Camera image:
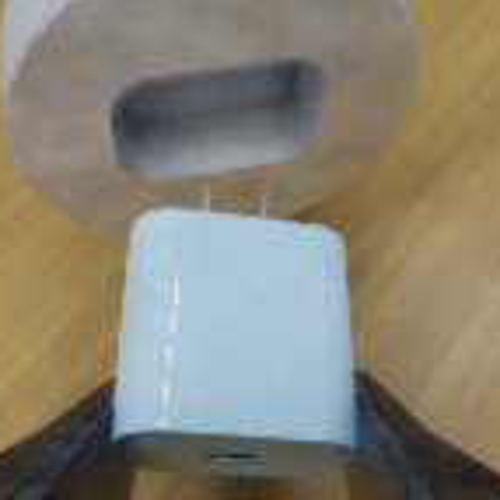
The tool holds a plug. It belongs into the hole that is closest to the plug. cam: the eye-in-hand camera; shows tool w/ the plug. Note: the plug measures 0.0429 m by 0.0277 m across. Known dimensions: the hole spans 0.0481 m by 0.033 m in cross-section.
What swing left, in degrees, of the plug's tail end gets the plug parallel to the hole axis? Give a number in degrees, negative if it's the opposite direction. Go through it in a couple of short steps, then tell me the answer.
Leading end at [235, 188]
50 mm back along its center line: [232, 411]
If it were straight, that would be at [294, 401]
The difference has a component of 62.8 px left
At about 5.46 px/mm, that's 62.8 / 5.46 = 11.5 mm
Its tail end leans asin(11.5 / 50) = 13° that way, so its leading end points right
Final answer: -13

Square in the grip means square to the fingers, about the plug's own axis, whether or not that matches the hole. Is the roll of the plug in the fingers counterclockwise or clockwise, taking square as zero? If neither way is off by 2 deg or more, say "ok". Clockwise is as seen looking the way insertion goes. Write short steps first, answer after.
Across its leading end, its midline runs from [202, 184] to [266, 192]
Square in the fingers, that would run from [202, 188] to [267, 187]
So it's rolled about 14° clockwise
Final answer: clockwise

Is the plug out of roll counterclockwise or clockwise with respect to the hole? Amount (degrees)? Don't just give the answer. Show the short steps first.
Across its leading end, its midline runs from [202, 184] to [266, 192]
Matched to the hole, that would run from [202, 187] to [267, 188]
So it's rolled about 10° clockwise
Final answer: clockwise, 10 deg

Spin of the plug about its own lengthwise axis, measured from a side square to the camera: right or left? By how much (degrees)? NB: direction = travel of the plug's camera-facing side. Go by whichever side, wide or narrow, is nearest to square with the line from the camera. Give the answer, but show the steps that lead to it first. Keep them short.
Across its leading end, its midline runs from [202, 184] to [266, 192]
Square to the camera, that would run from [202, 187] to [267, 188]
So it's rolled about 11° right
Final answer: right, 11 deg

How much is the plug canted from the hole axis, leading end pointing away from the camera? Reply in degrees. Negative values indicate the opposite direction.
0

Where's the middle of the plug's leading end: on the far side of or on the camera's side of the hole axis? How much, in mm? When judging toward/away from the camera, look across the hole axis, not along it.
far side, 2.3 mm

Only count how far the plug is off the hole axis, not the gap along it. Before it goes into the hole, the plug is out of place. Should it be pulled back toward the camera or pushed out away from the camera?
Pulled back

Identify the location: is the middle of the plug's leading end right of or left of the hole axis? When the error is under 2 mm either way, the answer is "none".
none
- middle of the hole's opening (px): [220, 124]
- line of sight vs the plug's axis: 55 deg
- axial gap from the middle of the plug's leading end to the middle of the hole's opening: 16.7 mm
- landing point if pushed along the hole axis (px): [219, 131]
